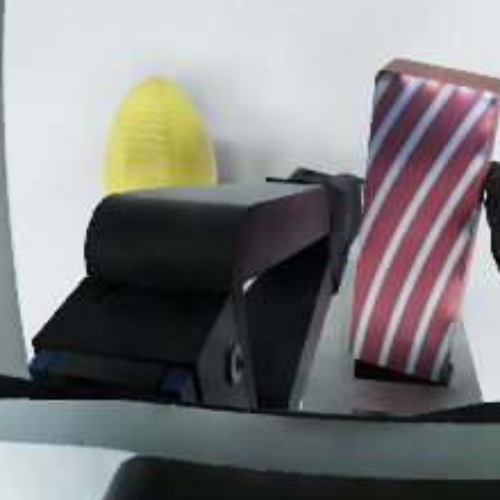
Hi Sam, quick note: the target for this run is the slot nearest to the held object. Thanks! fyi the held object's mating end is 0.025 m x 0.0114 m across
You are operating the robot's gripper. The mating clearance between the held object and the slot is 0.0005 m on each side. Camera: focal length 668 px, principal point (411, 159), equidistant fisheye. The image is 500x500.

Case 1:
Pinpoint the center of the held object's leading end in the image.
(400, 357)
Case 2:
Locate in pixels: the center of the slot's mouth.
(405, 370)
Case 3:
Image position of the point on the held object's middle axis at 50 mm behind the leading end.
(426, 186)
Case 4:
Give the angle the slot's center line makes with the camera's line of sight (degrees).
59.3°
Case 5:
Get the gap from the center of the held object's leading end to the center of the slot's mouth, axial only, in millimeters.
2.3 mm
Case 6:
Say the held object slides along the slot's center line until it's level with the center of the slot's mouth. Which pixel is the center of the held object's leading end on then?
(399, 364)
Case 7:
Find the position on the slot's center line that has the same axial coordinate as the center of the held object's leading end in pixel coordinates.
(406, 363)
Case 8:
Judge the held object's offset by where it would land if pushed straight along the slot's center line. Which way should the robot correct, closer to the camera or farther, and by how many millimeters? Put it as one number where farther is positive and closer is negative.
-2.6 mm
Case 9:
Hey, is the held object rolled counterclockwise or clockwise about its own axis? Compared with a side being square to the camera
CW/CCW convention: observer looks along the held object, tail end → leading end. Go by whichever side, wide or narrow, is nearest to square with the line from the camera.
clockwise
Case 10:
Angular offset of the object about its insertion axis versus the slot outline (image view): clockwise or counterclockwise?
clockwise
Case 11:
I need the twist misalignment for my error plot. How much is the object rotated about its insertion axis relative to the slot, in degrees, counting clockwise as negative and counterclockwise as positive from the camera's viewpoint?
-17.0°
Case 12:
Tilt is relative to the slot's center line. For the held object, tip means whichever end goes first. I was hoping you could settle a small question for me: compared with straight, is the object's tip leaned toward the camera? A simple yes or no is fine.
No
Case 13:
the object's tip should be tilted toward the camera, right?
yes
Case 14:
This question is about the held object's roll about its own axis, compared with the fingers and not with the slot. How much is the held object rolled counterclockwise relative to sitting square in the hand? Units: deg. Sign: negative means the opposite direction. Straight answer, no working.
-13.8
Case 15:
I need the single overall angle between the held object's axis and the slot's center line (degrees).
12.2°
